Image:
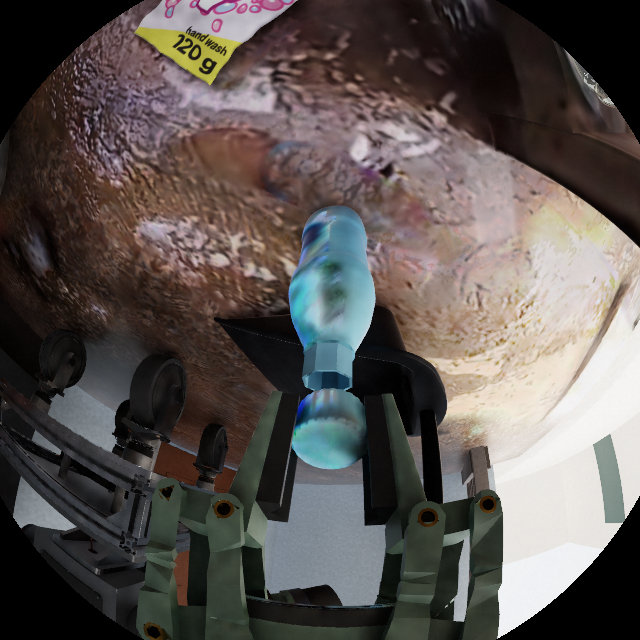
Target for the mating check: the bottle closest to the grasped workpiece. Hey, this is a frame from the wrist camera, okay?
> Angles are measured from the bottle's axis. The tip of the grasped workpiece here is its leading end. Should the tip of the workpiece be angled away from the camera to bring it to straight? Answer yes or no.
no
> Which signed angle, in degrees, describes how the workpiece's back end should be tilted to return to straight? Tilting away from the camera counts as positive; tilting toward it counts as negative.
+31°
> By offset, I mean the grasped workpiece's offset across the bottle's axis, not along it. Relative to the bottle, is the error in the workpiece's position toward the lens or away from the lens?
Toward the lens
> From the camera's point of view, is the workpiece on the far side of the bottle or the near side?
The near side
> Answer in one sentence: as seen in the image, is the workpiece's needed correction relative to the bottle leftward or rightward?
Its needed correction is leftward.
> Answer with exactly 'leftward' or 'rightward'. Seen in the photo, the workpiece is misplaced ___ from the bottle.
rightward
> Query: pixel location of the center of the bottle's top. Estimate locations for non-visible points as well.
(327, 382)
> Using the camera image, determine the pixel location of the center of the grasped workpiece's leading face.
(331, 416)
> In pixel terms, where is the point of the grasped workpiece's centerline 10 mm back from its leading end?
(330, 430)
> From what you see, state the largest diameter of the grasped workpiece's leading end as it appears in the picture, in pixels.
70
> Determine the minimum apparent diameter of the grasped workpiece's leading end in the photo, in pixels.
54
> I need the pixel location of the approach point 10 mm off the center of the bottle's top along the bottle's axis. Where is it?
(326, 400)
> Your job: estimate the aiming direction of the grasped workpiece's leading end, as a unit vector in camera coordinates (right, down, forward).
[0.07, -0.28, 0.96]
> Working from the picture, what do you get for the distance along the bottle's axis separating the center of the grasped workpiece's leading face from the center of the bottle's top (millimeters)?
19.5
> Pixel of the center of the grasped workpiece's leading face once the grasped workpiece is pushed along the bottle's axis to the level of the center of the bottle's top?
(333, 379)
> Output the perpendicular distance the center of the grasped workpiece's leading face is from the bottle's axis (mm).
4.4
